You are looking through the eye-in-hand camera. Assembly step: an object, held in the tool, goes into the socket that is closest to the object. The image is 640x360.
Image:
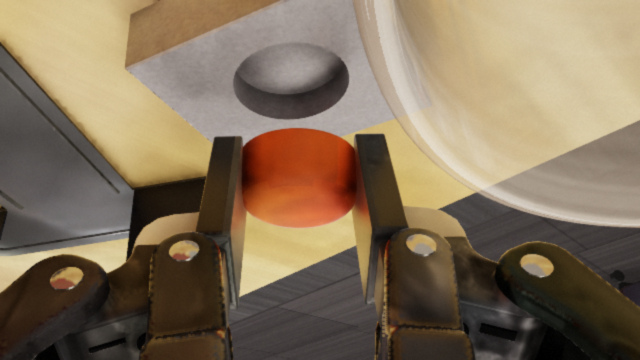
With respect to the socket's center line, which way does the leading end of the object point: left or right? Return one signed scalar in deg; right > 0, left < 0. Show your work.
Leading end at (298, 157)
10 mm back along its center line: (298, 193)
If it were straight, that would be at (301, 192)
The difference has a component of 3.7 px left
At about 4.12 px/mm, that's 3.7 / 4.12 = 0.9 mm
Its back end leans asin(0.9 / 10) = 5° that way, so its leading end points right
Final answer: 5
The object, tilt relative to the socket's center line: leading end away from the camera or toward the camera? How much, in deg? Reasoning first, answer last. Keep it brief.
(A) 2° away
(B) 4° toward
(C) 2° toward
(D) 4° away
If it were straight, the object would be seen about 57° from end-on
It's seen about 61° from end-on
Its back end leans 61 - 57 = 4° away from the camera, so its leading end points toward the camera
Final answer: B
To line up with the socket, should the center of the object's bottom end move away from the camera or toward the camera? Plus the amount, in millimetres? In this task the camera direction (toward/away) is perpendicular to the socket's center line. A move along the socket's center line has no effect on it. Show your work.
Leading end at (298, 157), socket at (291, 84)
Gap along the axis ≈ 22.3 mm
Pushed straight in, it lands at (292, 89)
Its miss has a component of 4.8 px away from the camera
Scale that way ≈ 2.42 px/mm
Offset = 4.8 / 2.42 = 2.0 mm
Final answer: Toward, 2.0 mm
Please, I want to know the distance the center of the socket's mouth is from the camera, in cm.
15.4 cm
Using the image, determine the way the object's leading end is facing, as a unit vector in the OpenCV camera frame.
[0.00, -0.89, 0.45]
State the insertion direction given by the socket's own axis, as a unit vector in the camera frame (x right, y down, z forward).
[-0.09, -0.86, 0.51]
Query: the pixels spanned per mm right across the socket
3.7
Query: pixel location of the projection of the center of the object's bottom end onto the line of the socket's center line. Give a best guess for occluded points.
(297, 153)
